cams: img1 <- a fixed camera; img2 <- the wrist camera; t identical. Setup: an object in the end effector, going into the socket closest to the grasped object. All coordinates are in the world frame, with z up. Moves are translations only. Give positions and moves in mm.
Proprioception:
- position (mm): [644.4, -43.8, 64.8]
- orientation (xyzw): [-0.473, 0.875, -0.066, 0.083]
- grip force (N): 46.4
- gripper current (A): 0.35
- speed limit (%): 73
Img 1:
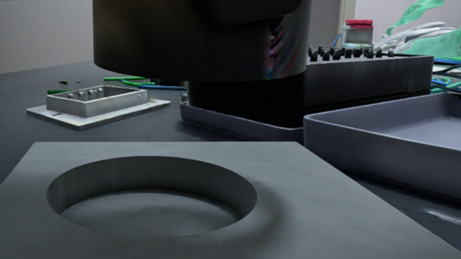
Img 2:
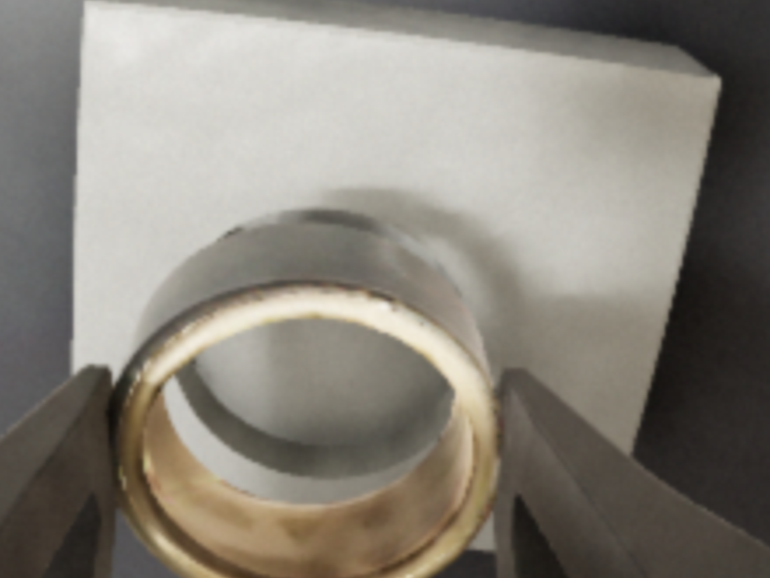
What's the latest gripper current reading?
0.35 A
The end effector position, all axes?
[644.4, -43.8, 64.8]
